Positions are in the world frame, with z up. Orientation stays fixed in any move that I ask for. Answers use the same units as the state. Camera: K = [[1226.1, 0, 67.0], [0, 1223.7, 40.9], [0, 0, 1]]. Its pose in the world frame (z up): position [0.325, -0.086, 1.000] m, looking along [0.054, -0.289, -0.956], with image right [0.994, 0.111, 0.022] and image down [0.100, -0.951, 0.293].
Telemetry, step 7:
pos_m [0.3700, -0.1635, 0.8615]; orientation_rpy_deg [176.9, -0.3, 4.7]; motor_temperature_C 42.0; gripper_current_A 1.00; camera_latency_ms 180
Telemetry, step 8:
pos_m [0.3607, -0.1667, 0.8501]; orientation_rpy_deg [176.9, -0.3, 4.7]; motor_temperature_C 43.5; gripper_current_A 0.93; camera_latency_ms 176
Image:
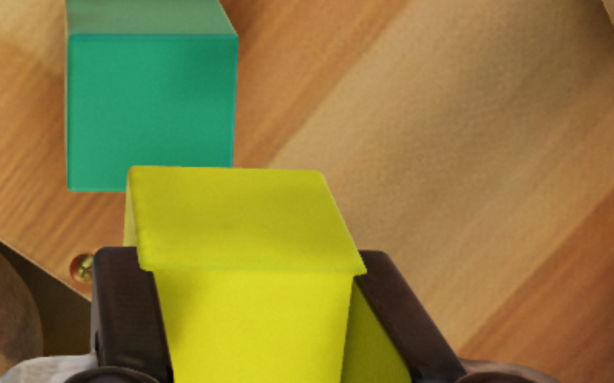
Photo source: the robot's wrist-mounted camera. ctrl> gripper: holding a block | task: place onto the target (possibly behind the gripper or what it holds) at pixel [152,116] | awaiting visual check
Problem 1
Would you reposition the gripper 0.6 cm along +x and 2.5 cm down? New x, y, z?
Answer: [0.3667, -0.1667, 0.8251]

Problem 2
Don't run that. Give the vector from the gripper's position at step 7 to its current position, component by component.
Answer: [-0.0093, -0.0032, -0.0114]

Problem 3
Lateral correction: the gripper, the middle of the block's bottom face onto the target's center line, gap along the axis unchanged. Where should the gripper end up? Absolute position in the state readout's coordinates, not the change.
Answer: [0.3517, -0.1562, 0.8501]

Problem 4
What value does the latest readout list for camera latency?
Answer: 176 ms
